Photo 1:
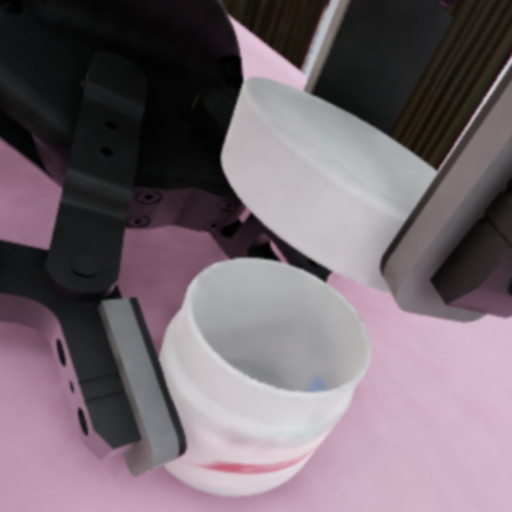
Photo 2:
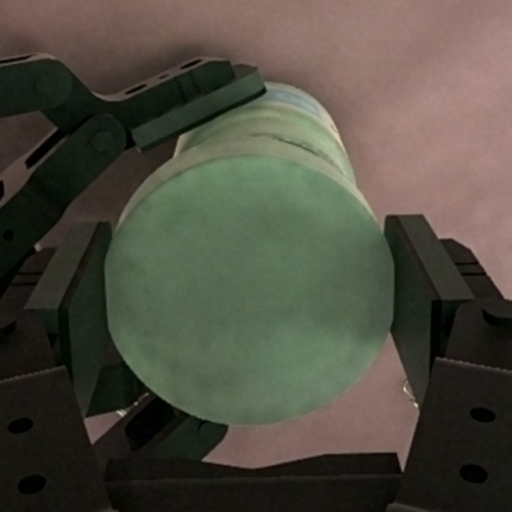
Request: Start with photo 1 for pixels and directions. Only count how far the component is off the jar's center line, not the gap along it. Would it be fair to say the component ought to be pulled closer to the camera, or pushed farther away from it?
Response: pulled
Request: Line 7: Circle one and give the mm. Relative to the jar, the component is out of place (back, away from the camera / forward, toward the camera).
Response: Back, away from the camera, 4.9 mm
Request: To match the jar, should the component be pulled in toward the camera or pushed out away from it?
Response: Pulled in
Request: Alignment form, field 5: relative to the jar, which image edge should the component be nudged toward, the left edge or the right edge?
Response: Left edge
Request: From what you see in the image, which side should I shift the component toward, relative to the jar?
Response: The left
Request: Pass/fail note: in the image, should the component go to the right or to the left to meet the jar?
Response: To the left
